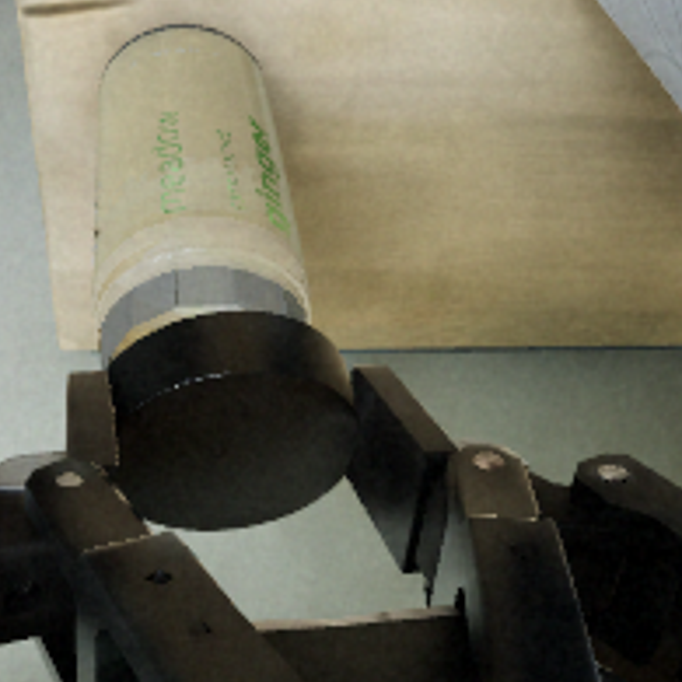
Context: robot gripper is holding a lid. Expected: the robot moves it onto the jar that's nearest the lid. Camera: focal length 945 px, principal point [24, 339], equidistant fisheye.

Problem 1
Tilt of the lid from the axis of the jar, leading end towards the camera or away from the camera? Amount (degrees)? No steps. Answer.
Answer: 1° away

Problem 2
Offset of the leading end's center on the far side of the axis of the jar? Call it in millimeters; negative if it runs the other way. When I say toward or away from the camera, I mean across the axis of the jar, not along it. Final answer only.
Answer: -3.5

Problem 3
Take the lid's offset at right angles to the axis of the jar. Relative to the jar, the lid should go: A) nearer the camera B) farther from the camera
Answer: B

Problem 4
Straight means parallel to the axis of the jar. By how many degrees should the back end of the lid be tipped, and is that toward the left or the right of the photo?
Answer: 4°, toward the left.

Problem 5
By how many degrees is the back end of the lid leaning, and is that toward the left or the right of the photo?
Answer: 4°, toward the right.
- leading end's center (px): [221, 401]
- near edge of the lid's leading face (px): [216, 310]
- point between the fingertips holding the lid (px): [225, 412]
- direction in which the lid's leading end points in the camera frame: [0.01, -0.72, 0.69]
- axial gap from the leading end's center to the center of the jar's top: 9.8 mm
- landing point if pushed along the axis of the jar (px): [219, 362]
